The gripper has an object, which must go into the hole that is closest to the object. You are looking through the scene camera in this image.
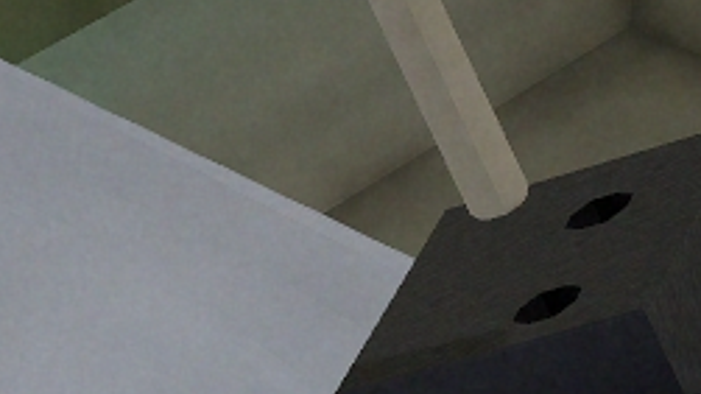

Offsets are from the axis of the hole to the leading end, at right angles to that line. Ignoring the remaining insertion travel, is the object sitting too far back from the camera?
No.
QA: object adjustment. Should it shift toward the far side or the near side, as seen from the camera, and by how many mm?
Far side, 5.2 mm
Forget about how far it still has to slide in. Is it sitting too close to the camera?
Yes
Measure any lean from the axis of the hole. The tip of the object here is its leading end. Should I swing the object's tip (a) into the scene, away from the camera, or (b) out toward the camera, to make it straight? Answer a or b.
a
